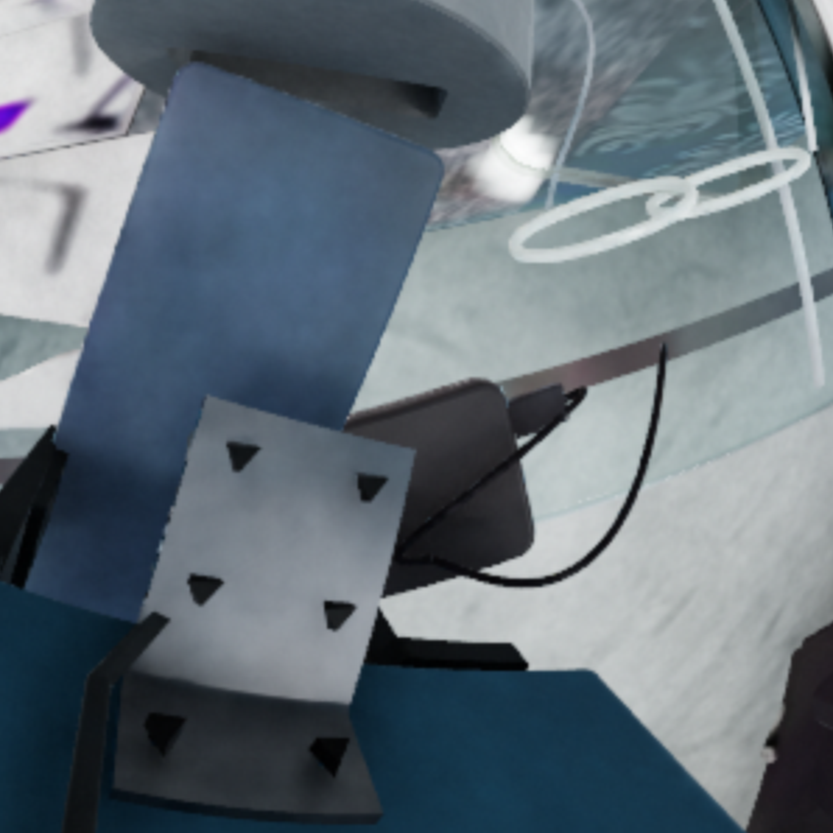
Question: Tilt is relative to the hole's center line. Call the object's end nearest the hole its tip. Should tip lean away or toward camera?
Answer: away
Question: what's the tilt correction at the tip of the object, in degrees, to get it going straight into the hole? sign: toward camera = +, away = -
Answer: -13°
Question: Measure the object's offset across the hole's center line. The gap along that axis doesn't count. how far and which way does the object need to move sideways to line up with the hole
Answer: 3.3 mm left
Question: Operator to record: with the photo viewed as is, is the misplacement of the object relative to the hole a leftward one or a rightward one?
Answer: Rightward
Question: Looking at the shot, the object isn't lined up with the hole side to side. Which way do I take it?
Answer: Left
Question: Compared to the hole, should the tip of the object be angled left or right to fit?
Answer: Left.
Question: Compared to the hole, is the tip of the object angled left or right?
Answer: Right.
